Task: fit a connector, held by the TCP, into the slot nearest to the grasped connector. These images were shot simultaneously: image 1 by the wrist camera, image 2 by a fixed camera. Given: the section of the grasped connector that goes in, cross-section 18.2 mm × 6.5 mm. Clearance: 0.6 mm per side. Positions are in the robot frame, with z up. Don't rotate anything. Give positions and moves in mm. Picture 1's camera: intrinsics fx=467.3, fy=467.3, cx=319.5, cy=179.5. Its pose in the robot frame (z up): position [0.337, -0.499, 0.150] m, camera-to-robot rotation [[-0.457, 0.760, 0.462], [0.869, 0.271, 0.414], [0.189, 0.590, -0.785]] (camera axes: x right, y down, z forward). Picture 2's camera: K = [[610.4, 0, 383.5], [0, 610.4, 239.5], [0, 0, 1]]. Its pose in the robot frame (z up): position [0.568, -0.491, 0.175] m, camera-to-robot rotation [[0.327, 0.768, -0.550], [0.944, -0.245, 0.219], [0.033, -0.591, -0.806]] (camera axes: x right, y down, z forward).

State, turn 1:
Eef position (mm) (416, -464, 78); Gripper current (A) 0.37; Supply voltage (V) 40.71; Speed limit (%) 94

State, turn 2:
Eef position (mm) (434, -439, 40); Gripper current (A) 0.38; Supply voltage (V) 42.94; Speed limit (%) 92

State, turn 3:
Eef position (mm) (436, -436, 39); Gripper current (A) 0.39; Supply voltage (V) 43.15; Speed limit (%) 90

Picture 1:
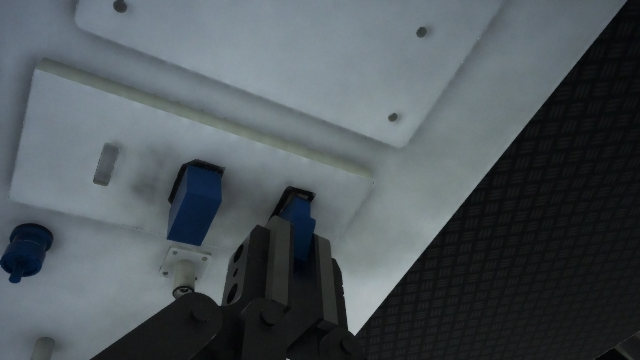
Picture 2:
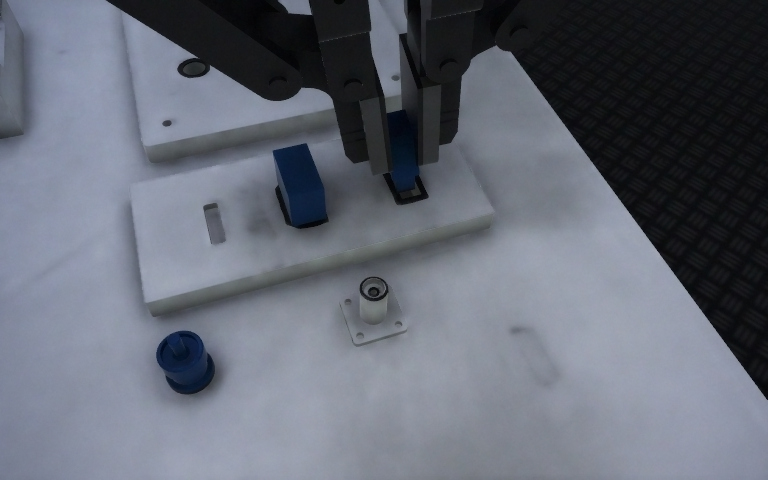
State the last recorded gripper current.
0.39 A
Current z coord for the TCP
39
